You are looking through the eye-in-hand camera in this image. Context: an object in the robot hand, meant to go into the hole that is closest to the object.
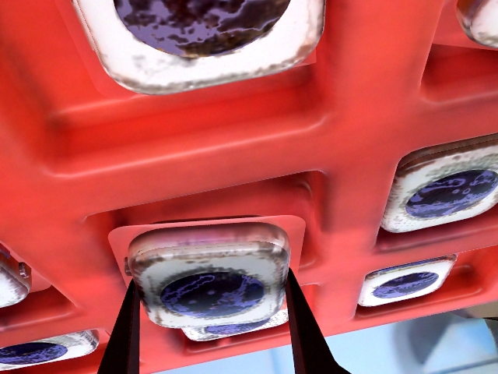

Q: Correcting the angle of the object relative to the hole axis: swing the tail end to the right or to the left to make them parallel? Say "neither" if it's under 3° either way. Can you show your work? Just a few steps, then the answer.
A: Leading end at [211, 260]
10 mm back along its center line: [213, 296]
If it were straight, that would be at [217, 297]
The difference has a component of 4.2 px to the left
At about 4.01 px/mm, that's 4.2 / 4.01 = 1.0 mm
Its tail end leans asin(1.0 / 10) = 6° that way, so its leading end points to the right
Final answer: Right
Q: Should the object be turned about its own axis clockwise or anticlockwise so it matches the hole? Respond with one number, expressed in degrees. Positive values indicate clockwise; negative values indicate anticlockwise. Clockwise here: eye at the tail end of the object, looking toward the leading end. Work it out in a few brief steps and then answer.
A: Across its leading end, its midline runs from [136, 266] to [285, 255]
Matched to the hole, that would run from [137, 269] to [285, 251]
So it's rolled about 6° clockwise
Final answer: -6
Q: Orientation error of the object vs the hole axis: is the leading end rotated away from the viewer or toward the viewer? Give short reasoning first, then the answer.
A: Leading end at [211, 260]
10 mm back along its center line: [213, 296]
If it were straight, that would be at [217, 297]
The difference has a component of 1.4 px toward the viewer
At about 1.34 px/mm, that's 1.4 / 1.34 = 1.0 mm
Its tail end leans asin(1.0 / 10) = 6° that way, so its leading end points away from the viewer
Final answer: Away
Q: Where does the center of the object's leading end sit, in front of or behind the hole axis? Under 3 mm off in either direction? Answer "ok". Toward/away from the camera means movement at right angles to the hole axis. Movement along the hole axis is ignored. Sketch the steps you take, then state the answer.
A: Leading end at [211, 260], hole at [218, 245]
Gap along the axis ≈ 3.8 mm
Pushed straight in, it lands at [209, 247]
Its miss has a component of 0.3 px away from the viewer
Scale that way ≈ 1.56 px/mm
Offset = 0.3 / 1.56 = 0.2 mm
Final answer: ok
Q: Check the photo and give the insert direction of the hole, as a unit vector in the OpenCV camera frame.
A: [-0.19, -0.85, 0.49]
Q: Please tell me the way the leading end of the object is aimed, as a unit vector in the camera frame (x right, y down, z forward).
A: [-0.09, -0.81, 0.59]
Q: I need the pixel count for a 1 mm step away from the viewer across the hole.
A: 1.6
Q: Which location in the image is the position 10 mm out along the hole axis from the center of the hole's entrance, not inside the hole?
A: [225, 280]
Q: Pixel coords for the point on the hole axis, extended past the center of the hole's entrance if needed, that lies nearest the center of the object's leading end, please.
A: [221, 258]
